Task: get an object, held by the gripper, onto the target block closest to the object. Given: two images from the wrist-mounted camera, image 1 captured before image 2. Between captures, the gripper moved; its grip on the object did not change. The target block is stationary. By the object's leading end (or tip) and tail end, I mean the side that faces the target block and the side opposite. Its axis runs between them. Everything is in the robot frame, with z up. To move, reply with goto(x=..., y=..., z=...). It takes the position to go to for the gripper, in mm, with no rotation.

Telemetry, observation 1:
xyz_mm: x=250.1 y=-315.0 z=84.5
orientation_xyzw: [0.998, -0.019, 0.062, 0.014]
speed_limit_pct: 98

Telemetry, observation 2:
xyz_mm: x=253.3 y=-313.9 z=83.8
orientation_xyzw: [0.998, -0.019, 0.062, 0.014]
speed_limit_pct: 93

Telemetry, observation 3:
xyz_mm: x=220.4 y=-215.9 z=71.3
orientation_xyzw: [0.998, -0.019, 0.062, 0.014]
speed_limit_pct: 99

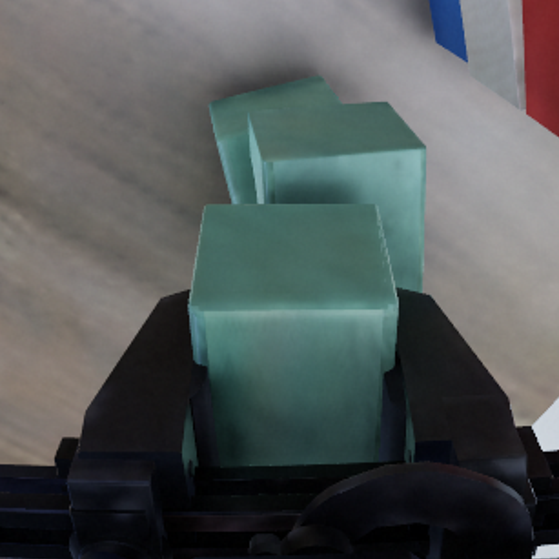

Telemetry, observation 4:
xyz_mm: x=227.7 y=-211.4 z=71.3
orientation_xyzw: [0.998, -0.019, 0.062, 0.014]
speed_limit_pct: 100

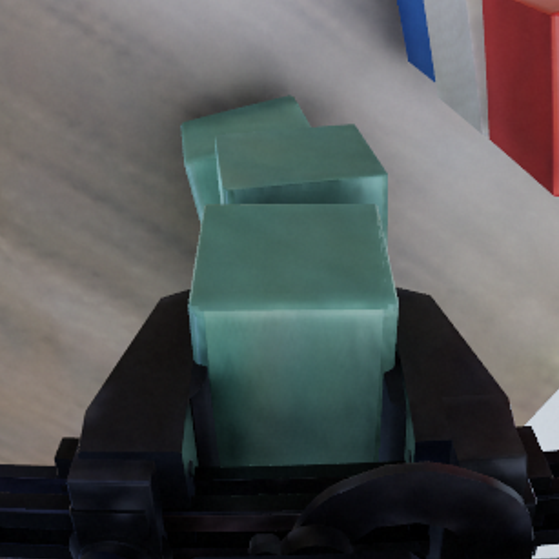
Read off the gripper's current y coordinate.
-211.4 mm

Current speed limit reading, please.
100%
